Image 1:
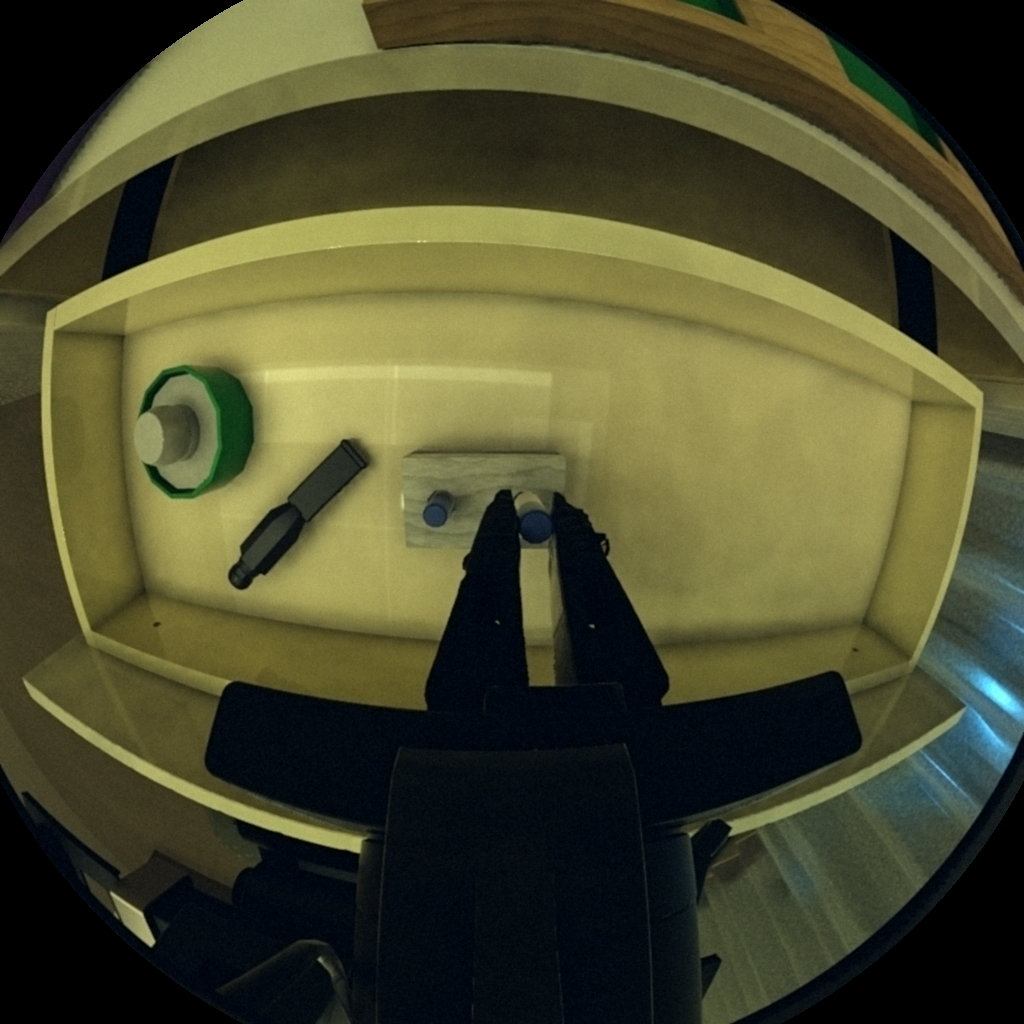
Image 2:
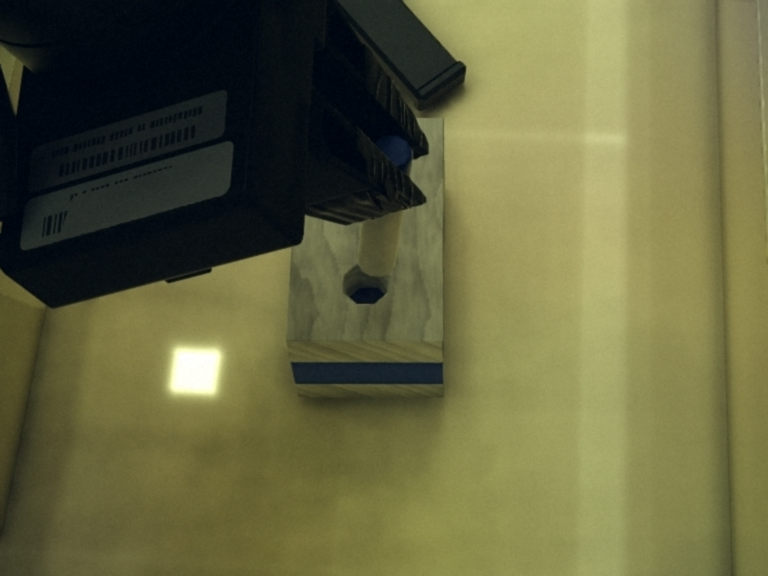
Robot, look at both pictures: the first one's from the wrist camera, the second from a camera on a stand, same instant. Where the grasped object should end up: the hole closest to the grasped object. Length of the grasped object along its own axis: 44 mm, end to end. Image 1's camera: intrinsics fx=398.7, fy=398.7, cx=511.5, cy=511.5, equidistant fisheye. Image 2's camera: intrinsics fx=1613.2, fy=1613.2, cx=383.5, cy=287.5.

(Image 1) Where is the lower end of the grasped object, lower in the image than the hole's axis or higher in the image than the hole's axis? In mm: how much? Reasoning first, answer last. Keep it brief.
Leading end at (527, 504), hole at (525, 504)
Gap along the axis ≈ 10.6 mm
Pushed straight in, it lands at (525, 497)
Its miss has a component of 7.5 px toward the top of the picture
Scale that way ≈ 2.56 px/mm
Offset = 7.5 / 2.56 = 2.9 mm
Final answer: higher, 2.9 mm
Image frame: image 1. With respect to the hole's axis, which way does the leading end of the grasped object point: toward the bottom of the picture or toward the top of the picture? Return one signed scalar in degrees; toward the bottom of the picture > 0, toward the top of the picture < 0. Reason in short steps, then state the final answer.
Leading end at (527, 504)
30 mm back along its center line: (532, 518)
If it were straight, that would be at (534, 530)
The difference has a component of 11.7 px toward the top of the picture
At about 3.43 px/mm, that's 11.7 / 3.43 = 3.4 mm
Its tail end leans asin(3.4 / 30) = 7° that way, so its leading end points toward the bottom of the picture
Final answer: 7
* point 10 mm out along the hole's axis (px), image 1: (527, 511)
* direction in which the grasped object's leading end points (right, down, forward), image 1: [-0.01, -0.15, 0.99]
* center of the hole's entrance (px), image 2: (366, 283)
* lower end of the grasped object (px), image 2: (376, 260)
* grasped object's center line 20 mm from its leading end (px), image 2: (383, 213)
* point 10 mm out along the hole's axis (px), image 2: (363, 262)
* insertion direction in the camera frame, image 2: [0.04, 0.48, 0.88]
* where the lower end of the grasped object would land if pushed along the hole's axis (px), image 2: (378, 283)
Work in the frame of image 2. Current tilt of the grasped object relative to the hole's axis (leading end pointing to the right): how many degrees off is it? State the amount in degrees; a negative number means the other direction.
-7
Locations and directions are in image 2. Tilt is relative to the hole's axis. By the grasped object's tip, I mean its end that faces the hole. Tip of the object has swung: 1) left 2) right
1
